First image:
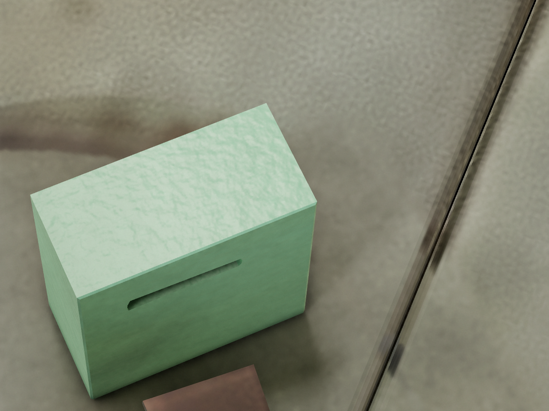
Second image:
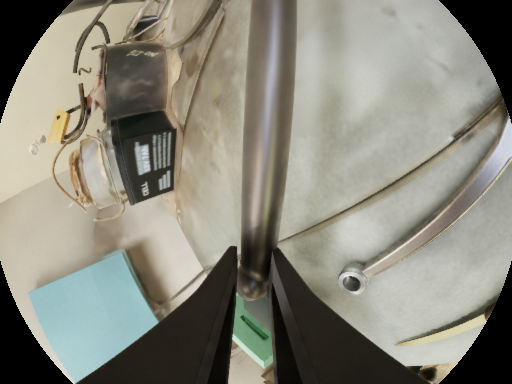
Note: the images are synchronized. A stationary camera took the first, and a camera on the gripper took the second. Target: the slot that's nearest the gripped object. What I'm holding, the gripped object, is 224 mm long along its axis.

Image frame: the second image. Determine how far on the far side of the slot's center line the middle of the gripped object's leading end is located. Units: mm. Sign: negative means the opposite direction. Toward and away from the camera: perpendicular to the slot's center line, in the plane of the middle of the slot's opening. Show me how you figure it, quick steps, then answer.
The second image: leading end at x=258, y=320, slot at x=253, y=327
The first image: leading end at x=198, y=383, slot at x=184, y=283
Let g be the gap along the axis, d the offset away from the second image's camera, and s the offset to the right in the second image
s ≈ 4.7 mm
In the second image it looks 5.1 mm out along the axis: 0.42 g + 0.91 d - 0.03 s = 5.1
In the first image it looks 24.9 mm out along the axis: 0.93 g + 0.26 d + 0.26 s = 24.9
Solving: g = 27.4 mm, d = -6.9 mm
So: -6.9
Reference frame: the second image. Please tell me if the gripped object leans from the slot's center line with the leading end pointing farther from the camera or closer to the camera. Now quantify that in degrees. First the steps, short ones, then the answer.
Leading end at x=258, y=320
50 mm back along its center line: x=261, y=281
If it were straight, that would be at x=252, y=280
The difference has a component of 1.8 px closer to the camera
At about 1.39 px/mm, that's 1.8 / 1.39 = 1.3 mm
Its back end leans asin(1.3 / 50) = 1° that way, so its leading end points farther from the camera
So: farther, 1 degree
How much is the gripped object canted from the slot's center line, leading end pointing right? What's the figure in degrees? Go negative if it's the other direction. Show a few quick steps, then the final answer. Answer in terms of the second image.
Leading end at x=258, y=320
50 mm back along its center line: x=261, y=281
If it were straight, that would be at x=252, y=280
The difference has a component of 8.4 px right
At about 1.86 px/mm, that's 8.4 / 1.86 = 4.5 mm
Its back end leans asin(4.5 / 50) = 5° that way, so its leading end points left
So: -5
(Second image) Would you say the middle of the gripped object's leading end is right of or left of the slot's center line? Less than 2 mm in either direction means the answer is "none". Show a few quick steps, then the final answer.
Leading end at x=258, y=320, slot at x=253, y=327
Gap along the axis ≈ 27.3 mm
Pushed straight in, it lands at x=260, y=333
Its miss has a component of 5.6 px right
Scale that way ≈ 1.18 px/mm
Offset = 5.6 / 1.18 = 4.7 mm
So: right
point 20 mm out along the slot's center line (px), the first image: x=215, y=347
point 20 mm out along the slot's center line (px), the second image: x=251, y=317
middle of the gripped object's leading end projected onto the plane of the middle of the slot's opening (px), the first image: x=156, y=294
